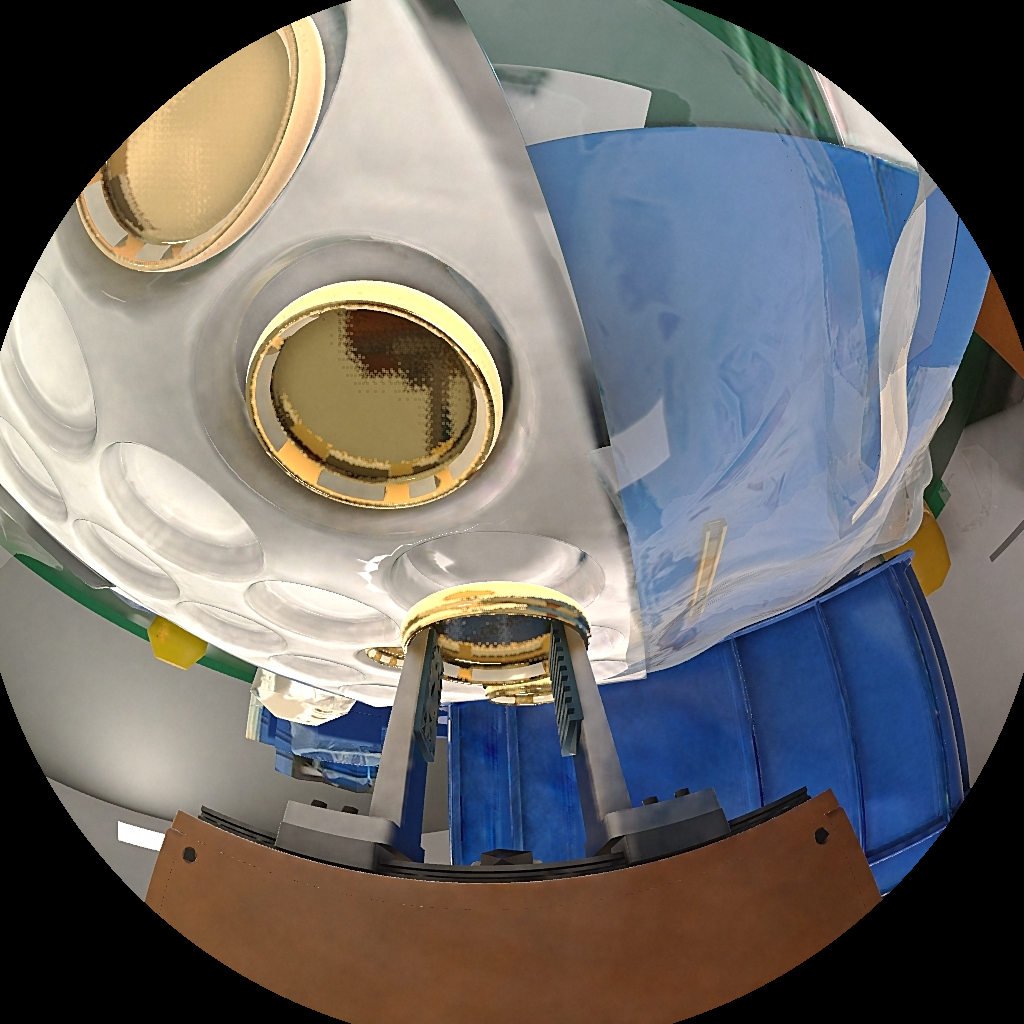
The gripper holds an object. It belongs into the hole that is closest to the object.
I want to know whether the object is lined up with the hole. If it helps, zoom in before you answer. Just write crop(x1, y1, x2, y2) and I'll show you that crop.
crop(320, 420, 730, 830)
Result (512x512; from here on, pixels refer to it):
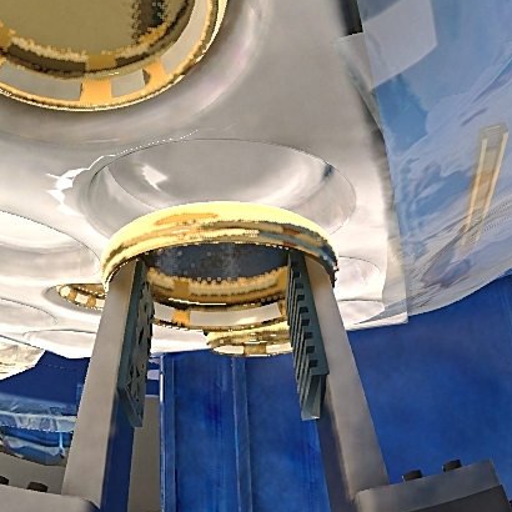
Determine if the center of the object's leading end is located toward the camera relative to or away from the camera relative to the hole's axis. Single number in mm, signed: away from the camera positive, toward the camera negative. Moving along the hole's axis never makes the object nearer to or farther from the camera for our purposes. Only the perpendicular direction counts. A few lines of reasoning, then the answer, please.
Leading end at (219,262), hole at (220,217)
Gap along the axis ≈ 16.2 mm
Pushed straight in, it lands at (218,212)
Its miss has a component of 5.6 px toward the camera
Scale that way ≈ 1.39 px/mm
Offset = 5.6 / 1.39 = 4.0 mm
Final answer: -4.0
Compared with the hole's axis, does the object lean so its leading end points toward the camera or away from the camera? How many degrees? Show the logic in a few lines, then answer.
If it were straight, the object would be seen about 70° from end-on
It's seen about 63° from end-on
Its tail end leans 70 - 63 = 7° toward the camera, so its leading end points away from the camera
Final answer: 7° away
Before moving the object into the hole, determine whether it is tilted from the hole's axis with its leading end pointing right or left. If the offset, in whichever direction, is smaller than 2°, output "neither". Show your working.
Leading end at (219,262)
10 mm back along its center line: (220,293)
If it were straight, that would be at (220,295)
The difference has a component of 0.1 px right
At about 3.59 px/mm, that's 0.1 / 3.59 = 0.0 mm
Its tail end leans asin(0.0 / 10) = 0° that way
Final answer: neither
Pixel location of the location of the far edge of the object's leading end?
(221,304)
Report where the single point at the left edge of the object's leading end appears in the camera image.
(108,262)
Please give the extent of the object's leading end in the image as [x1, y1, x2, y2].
[105, 197, 332, 304]
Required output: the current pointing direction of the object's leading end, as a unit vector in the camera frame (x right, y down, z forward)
[-0.05, -0.70, 0.71]
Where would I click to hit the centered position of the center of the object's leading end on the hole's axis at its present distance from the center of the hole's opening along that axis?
(221,266)
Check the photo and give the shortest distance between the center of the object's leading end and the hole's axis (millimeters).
4.1
